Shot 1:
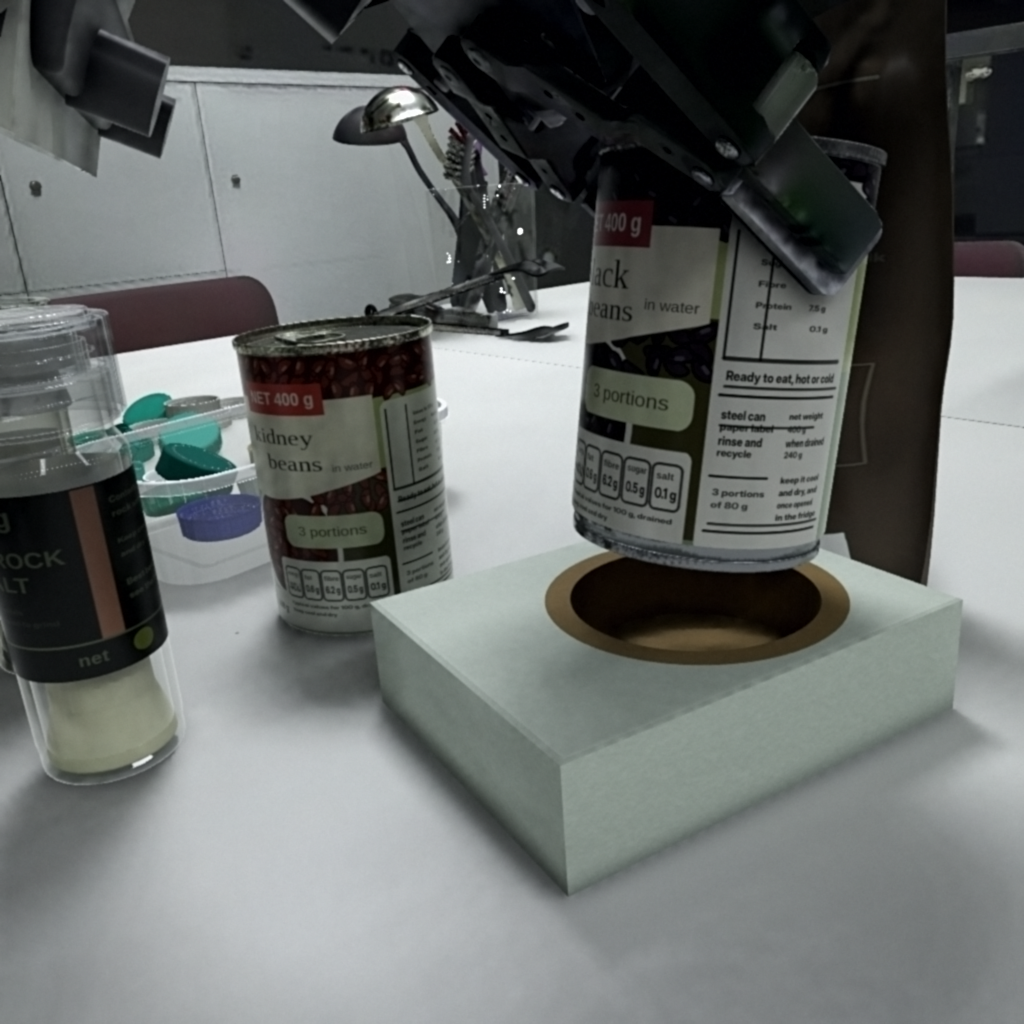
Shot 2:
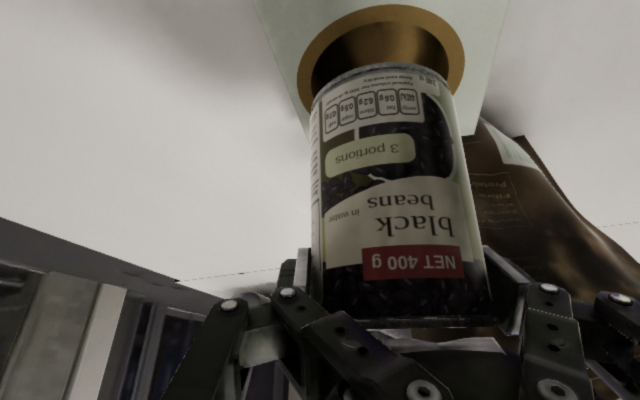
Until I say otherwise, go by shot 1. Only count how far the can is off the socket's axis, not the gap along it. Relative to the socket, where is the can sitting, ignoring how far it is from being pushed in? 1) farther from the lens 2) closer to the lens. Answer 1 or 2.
2
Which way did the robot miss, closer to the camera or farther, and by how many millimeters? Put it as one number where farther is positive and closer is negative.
-1.2 mm
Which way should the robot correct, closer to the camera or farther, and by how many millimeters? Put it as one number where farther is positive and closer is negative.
+1.2 mm
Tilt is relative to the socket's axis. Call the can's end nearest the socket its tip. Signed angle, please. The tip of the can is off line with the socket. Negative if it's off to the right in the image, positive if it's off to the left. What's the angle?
6.8°
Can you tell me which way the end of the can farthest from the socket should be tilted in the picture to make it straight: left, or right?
Left
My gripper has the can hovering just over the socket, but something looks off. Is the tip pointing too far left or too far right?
Too far left.
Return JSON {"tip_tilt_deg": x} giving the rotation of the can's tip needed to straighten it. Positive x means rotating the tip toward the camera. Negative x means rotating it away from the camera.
{"tip_tilt_deg": -5.2}
